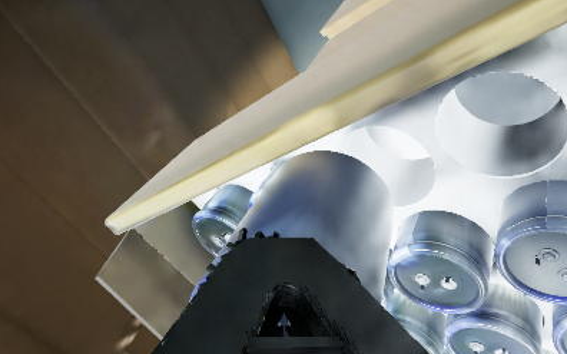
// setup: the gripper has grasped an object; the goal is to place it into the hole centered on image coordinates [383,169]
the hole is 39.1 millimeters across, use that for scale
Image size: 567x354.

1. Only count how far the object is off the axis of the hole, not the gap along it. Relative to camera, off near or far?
Near

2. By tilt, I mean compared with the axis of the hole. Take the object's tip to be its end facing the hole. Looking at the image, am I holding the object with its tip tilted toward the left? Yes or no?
Yes

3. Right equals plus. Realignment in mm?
10.4 mm

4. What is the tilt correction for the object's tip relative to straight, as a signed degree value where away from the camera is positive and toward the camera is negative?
-14°
